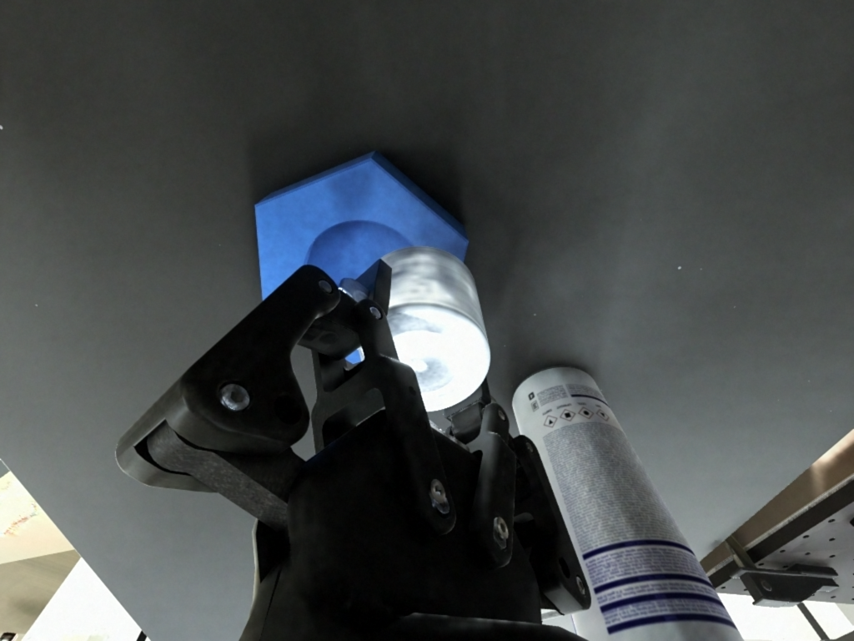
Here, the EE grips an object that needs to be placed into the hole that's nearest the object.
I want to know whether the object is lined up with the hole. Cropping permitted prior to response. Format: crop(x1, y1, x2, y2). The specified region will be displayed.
crop(240, 40, 610, 410)
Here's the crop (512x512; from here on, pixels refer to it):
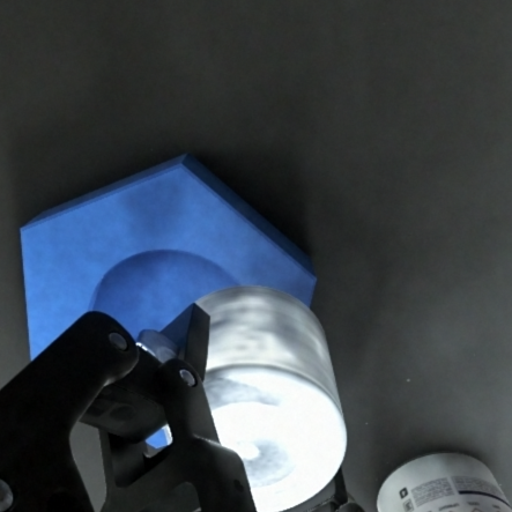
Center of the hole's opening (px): (166, 330)
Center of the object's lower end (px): (241, 358)
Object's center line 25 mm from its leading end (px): (241, 399)
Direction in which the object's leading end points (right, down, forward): [-0.01, -0.59, 0.80]
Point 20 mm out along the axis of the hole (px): (157, 357)
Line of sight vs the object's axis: 33°
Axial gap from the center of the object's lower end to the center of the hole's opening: 4.9 mm
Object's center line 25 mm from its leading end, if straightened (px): (240, 396)
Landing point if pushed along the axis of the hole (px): (242, 352)
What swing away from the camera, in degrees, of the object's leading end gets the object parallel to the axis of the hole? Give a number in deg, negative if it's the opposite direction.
3
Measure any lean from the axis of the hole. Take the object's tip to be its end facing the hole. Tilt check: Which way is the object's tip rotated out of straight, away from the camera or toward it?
The tip is rotated 3° toward the camera.
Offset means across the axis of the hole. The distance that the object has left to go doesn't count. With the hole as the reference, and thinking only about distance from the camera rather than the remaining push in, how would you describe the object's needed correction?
Closer to the camera
